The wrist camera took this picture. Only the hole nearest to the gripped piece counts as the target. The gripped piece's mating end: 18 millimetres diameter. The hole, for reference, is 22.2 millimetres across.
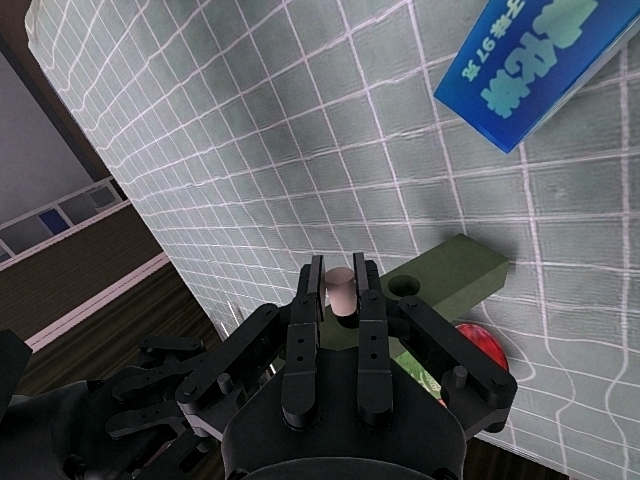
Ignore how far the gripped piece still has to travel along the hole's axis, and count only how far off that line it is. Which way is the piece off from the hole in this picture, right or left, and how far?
Left, 4.9 mm

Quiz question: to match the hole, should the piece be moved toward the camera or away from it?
Toward it

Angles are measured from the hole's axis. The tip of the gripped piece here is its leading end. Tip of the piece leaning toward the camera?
Yes
